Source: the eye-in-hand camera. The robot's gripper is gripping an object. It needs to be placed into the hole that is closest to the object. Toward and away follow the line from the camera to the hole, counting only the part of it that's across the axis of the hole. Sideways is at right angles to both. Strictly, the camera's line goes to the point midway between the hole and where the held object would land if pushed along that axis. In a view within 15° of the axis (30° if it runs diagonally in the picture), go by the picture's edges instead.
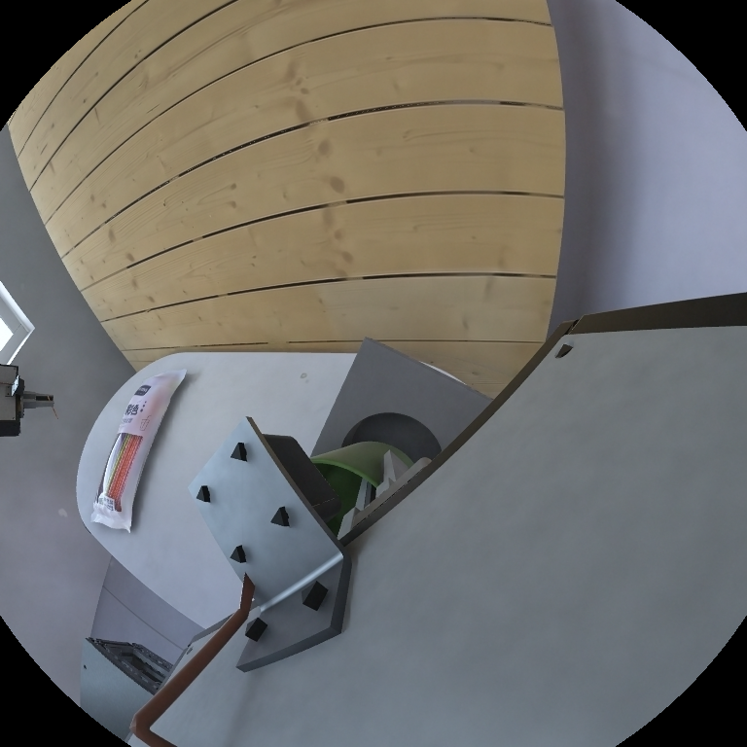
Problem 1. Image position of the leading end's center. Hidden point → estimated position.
(371, 492)
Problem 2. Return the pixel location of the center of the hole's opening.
(390, 465)
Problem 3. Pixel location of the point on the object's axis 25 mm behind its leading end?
(362, 501)
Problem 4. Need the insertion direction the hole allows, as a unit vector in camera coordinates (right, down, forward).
[0.24, -0.02, 0.97]
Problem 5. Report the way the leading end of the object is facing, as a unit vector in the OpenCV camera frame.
[0.24, 0.12, 0.96]
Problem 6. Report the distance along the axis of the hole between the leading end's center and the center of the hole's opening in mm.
8.2 mm
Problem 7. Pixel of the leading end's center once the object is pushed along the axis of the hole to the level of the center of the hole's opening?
(374, 488)
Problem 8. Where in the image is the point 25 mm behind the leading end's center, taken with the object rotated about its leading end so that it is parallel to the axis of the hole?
(362, 506)
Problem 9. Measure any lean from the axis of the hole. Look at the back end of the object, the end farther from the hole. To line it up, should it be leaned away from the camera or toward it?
Away
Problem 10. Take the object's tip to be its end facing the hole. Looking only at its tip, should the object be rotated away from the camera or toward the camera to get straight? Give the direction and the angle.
Toward the camera, 7°
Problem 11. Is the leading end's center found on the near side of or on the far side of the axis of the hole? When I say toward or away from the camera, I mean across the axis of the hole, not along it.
Far side
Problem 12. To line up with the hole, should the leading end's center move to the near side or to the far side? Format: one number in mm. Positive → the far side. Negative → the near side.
-22.7
